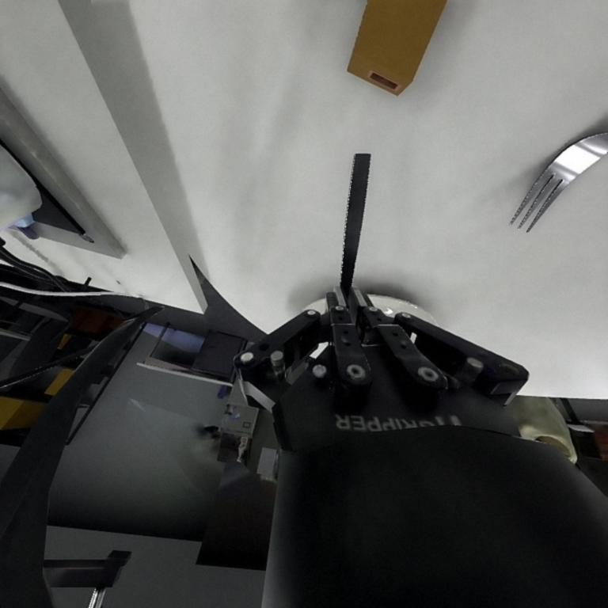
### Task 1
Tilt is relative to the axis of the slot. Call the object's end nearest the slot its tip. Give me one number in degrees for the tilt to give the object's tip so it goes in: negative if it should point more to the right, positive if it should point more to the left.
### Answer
-18°
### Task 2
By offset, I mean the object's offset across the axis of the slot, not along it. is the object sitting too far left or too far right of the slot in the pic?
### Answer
too far right
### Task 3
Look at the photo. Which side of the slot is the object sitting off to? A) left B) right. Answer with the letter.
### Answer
B
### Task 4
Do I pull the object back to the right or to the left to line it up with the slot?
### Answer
left
